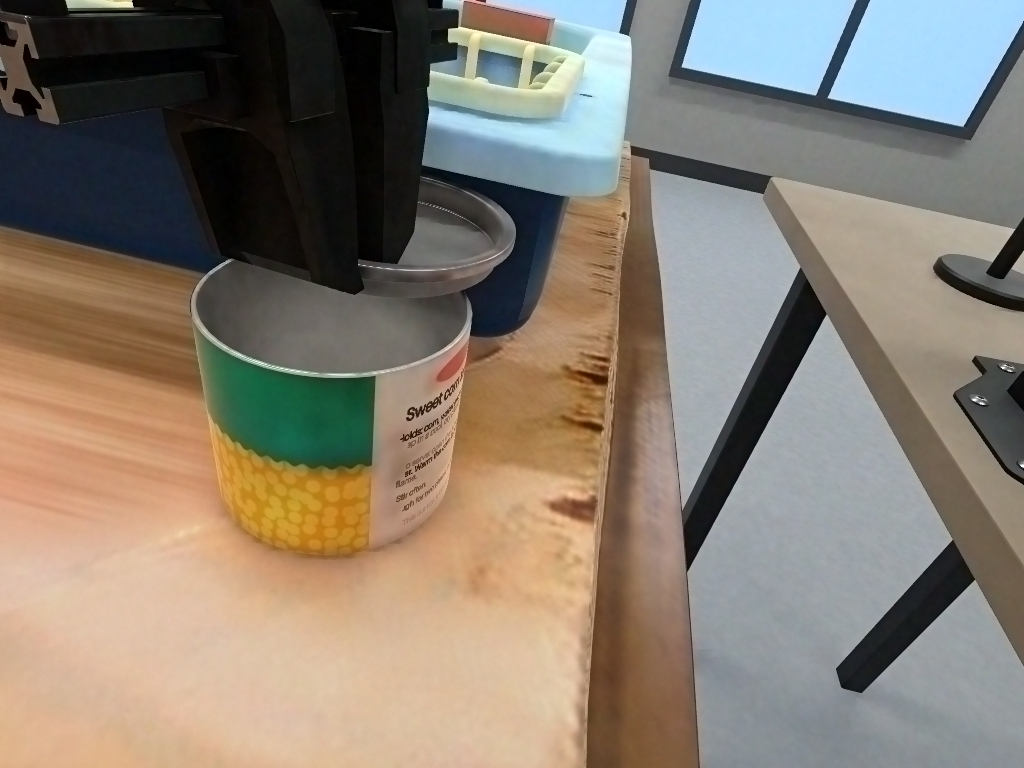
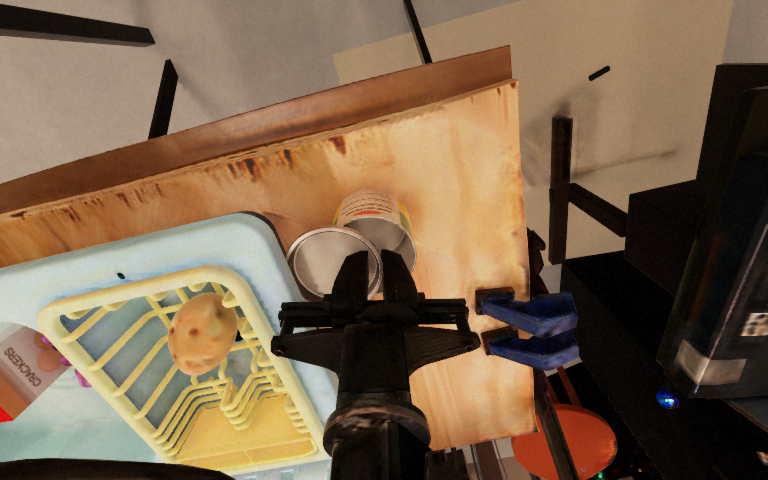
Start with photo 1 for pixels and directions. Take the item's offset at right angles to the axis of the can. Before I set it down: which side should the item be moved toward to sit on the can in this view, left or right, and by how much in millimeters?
Left, 11.1 millimeters
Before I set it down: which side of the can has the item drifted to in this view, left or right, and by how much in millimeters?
Right, 11.1 millimeters
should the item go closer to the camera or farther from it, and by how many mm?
closer to the camera, 20.5 mm
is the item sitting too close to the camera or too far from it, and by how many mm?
too far from the camera, 20.5 mm
